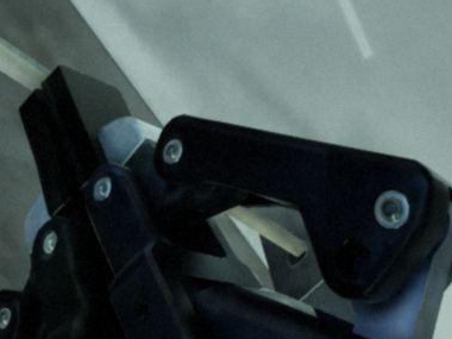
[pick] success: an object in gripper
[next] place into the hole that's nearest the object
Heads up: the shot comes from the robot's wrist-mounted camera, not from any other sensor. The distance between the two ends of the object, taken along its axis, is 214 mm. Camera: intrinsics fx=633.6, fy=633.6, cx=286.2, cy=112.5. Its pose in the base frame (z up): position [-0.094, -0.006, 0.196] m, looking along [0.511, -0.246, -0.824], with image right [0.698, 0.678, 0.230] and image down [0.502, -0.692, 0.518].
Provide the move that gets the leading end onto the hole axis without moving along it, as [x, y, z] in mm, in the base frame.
[0.0, -4.1, -3.4]
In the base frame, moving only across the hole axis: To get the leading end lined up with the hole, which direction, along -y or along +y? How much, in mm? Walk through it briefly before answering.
Move toward the bottom of the picture ≈ 2.0 mm, along [0.00, -0.88, 0.48]
Move to the far side ≈ 5.0 mm, along [0.00, -0.48, -0.88]
y: 2.0 × -0.88 + 5.0 × -0.48 = -4.2 mm
Final answer: -y, 4.2 mm
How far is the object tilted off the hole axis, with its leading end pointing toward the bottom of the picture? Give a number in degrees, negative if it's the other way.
3
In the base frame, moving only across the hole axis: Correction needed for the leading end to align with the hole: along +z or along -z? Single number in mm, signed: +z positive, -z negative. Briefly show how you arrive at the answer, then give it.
Move toward the bottom of the picture ≈ 2.0 mm, along [0.00, -0.88, 0.48]
Move to the far side ≈ 5.0 mm, along [0.00, -0.48, -0.88]
z: 2.0 × 0.48 + 5.0 × -0.88 = -3.4 mm
Final answer: -3.4
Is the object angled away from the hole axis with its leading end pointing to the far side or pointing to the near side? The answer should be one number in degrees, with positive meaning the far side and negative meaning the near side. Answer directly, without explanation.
1
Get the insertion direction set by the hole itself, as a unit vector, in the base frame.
[1.00, 0.00, 0.00]
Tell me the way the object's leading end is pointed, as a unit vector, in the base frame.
[1.00, -0.06, 0.00]
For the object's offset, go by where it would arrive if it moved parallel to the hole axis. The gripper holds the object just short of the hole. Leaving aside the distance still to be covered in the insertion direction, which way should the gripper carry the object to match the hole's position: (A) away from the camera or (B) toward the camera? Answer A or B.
A
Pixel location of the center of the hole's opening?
[296, 254]
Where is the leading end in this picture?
[300, 249]
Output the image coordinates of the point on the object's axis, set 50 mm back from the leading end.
[193, 178]
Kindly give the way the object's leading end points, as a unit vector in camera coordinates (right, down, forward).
[0.66, 0.54, 0.52]
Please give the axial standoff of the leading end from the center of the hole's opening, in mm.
3.7 mm
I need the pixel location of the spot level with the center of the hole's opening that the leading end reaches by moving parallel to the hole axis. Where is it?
[307, 253]
